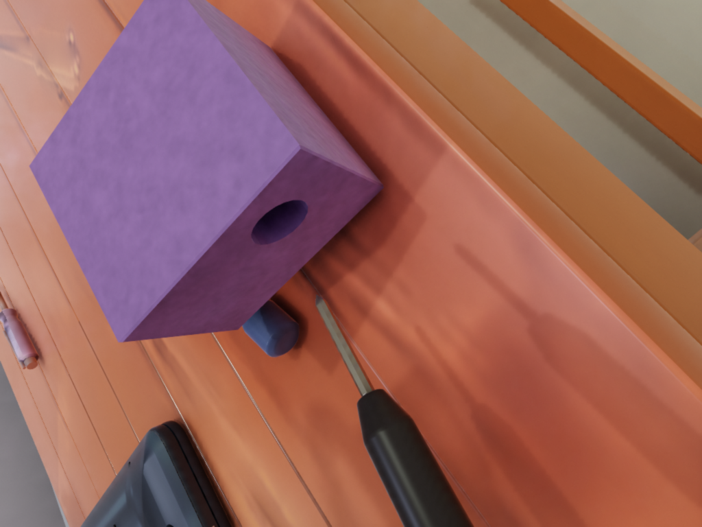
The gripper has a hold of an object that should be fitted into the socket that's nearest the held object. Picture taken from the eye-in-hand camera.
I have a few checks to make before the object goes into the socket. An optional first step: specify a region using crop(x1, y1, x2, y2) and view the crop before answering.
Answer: crop(50, 147, 430, 527)
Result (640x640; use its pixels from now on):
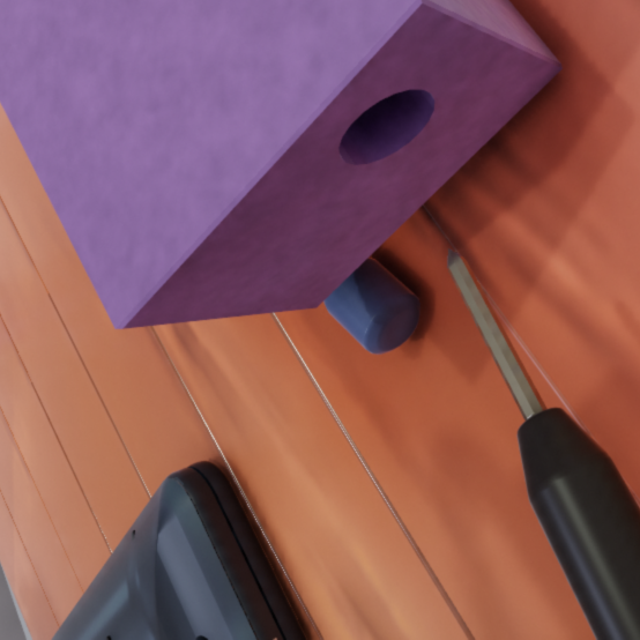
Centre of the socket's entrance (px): (387, 128)
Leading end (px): (448, 248)
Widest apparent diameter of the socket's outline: 110 px
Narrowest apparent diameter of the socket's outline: 51 px
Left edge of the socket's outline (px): (341, 159)
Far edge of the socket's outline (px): (401, 148)
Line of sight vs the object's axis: 63 degrees
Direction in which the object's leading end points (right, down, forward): [-0.45, -0.76, 0.48]
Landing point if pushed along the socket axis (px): (376, 144)

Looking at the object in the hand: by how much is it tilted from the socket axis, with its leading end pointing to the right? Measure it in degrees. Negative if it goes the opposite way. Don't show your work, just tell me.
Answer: 6

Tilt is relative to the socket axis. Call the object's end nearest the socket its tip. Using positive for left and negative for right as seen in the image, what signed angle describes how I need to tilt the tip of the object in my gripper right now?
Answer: 6°

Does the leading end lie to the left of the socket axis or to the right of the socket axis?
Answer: Left

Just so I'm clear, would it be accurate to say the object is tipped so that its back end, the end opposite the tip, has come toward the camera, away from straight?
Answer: Yes

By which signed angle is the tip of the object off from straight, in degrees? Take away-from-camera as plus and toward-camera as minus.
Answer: +9°
